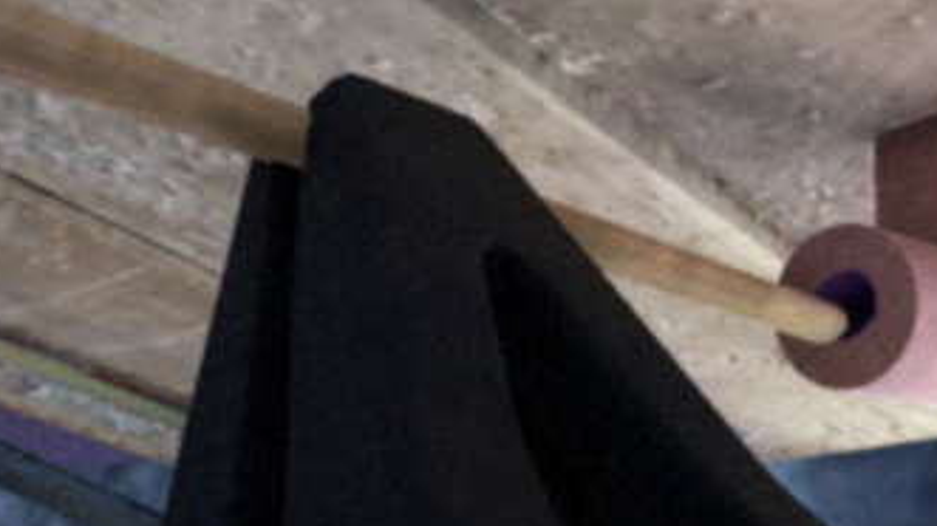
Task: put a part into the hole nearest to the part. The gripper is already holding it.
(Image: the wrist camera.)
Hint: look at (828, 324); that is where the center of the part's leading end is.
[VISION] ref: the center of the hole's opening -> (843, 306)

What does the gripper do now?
Tilt the part's rear end 4° toward the bottom of the picture, pivoting on its leading end. Move the part 2.1 mm toward the top of the picture. Then slide it straight in.
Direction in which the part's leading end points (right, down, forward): [0.62, 0.26, 0.74]
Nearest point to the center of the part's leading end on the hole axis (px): (837, 304)
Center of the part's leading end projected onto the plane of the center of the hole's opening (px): (834, 325)
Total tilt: 4°
